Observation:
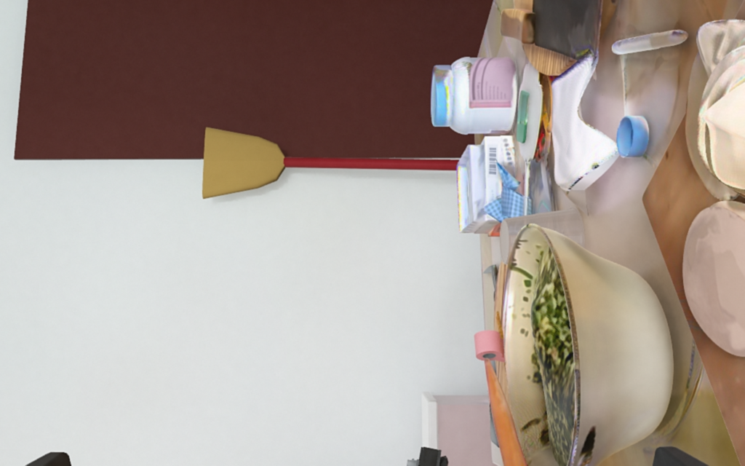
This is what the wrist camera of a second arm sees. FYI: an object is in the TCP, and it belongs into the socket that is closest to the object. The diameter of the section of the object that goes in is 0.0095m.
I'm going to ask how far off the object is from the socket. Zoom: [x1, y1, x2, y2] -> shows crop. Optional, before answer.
[440, 320, 540, 420]
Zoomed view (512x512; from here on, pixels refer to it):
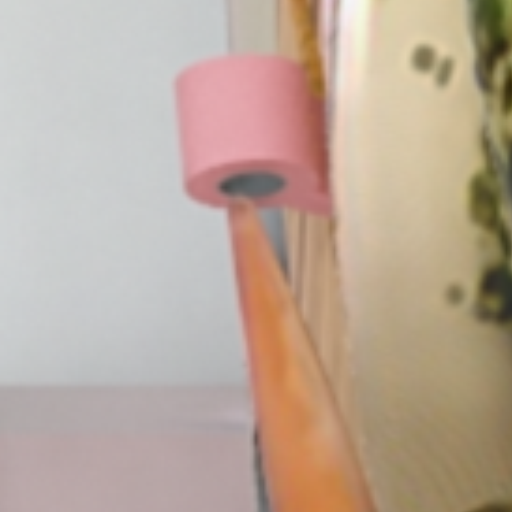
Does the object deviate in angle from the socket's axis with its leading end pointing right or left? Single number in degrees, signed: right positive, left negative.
-8.5
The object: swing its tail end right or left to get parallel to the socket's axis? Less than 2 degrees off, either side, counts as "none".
left
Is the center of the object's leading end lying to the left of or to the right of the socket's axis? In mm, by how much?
left, 4 mm
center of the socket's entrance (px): (251, 185)
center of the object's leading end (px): (237, 197)
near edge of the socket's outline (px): (250, 173)
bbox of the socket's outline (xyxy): [220, 173, 283, 196]
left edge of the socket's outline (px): (220, 187)
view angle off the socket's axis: 68.3 degrees
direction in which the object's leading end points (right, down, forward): [-0.15, -0.83, 0.53]
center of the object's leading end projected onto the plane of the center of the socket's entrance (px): (236, 185)
